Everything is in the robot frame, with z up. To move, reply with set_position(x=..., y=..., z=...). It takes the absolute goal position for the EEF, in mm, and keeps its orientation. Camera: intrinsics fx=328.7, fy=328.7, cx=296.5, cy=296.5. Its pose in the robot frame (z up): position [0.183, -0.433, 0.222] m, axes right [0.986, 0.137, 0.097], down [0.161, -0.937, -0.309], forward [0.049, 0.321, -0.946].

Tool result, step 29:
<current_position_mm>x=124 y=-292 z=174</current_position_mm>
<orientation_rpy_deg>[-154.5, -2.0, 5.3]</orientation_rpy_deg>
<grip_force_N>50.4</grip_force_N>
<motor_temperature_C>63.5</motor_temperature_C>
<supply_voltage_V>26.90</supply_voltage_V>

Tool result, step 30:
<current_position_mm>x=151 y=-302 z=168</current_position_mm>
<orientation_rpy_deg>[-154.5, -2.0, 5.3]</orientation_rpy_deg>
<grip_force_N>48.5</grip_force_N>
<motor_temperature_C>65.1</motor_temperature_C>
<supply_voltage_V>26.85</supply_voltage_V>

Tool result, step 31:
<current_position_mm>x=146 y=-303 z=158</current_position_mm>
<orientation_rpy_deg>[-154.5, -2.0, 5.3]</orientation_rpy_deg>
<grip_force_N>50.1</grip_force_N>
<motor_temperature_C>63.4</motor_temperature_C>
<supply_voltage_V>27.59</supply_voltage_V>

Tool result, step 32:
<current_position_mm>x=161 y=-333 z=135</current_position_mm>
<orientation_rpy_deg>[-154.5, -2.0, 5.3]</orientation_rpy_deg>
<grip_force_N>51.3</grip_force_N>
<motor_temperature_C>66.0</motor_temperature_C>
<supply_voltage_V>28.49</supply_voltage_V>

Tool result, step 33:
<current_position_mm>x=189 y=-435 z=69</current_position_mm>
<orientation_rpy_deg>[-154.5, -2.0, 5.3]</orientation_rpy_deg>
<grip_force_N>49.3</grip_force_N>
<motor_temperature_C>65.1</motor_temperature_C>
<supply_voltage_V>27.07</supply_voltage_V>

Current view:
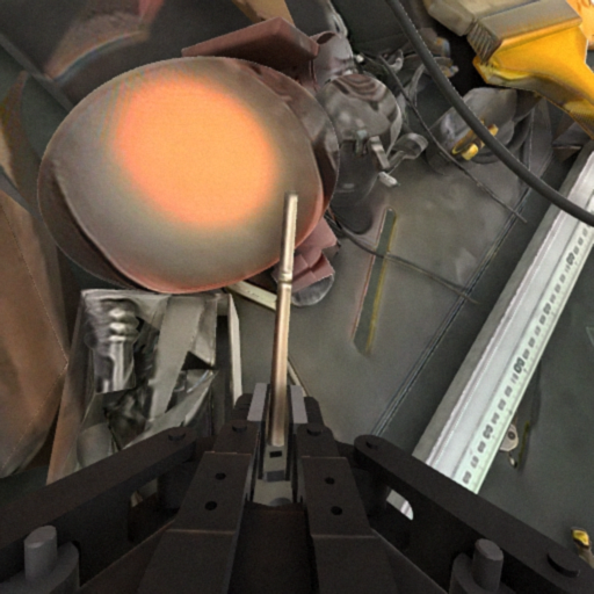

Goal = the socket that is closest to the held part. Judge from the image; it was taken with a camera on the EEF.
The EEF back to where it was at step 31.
set_position(x=146, y=-303, z=158)
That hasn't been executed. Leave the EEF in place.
set_position(x=189, y=-435, z=69)
